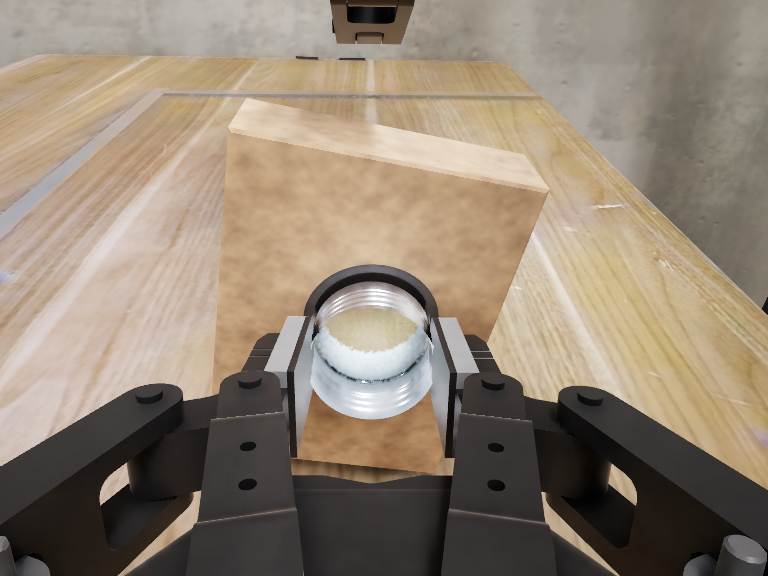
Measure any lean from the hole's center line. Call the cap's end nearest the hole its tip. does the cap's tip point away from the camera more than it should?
yes
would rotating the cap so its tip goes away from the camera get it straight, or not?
no
